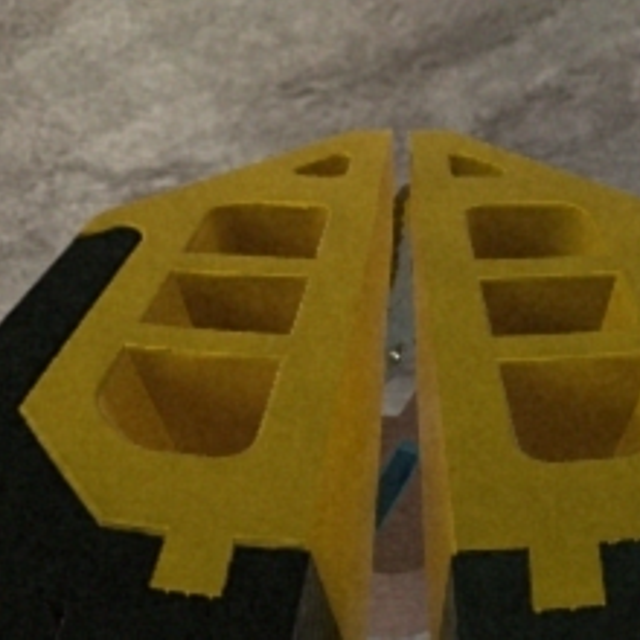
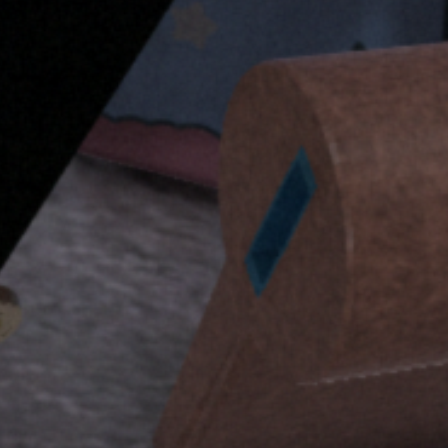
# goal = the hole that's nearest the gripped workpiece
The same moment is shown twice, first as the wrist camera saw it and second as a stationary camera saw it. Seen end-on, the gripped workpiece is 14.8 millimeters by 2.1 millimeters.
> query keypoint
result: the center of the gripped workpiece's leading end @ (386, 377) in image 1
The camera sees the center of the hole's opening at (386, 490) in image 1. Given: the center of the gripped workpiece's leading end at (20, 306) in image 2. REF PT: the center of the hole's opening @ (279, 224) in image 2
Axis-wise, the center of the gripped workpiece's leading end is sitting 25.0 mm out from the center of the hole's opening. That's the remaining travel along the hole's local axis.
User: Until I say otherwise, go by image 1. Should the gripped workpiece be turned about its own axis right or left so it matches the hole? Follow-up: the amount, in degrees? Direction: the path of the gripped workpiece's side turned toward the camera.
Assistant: Right, 6°
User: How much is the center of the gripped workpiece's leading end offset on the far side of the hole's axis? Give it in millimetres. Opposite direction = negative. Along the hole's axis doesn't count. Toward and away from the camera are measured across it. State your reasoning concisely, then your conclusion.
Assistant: Image 1: leading end at (386, 377), hole at (386, 490)
Image 2: leading end at (20, 306), hole at (279, 224)
Let g be the gap along the axis, d the offset away from image 1's camera, and s the offset to the right in image 1
s ≈ 0.7 mm
In image 1 it looks 16.4 mm out along the axis: 0.45 g + 0.89 d - 0.01 s = 16.4
In image 2 it looks 24.5 mm out along the axis: 0.92 g + 0.21 d + 0.32 s = 24.5
Solving: g = 25.1 mm, d = 5.8 mm
So: +5.8
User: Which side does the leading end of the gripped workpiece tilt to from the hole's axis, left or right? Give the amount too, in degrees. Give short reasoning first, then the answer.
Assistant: Leading end at (386, 377)
30 mm back along its center line: (408, 196)
If it were straight, that would be at (381, 231)
The difference has a component of 28.9 px right
At about 8.38 px/mm, that's 28.9 / 8.38 = 3.4 mm
Its back end leans asin(3.4 / 30) = 7° that way, so its leading end points left
So: Left, 7°
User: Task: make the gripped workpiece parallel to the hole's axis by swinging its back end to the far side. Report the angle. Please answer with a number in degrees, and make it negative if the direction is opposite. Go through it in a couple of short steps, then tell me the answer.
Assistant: If it were straight, the gripped workpiece would be seen about 35° from end-on
It's seen about 49° from end-on
Its back end leans 49 - 35 = 14° to the far side, so its leading end points to the near side
So: -14
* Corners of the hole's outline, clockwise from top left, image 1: (398, 447), (420, 456), (373, 535), (350, 526)
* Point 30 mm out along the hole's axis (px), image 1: (381, 391)
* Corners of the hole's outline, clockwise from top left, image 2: (297, 158), (310, 194), (262, 286), (250, 252)
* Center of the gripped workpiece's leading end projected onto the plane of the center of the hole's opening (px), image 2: (270, 272)
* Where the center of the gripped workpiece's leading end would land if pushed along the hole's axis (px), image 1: (389, 460)
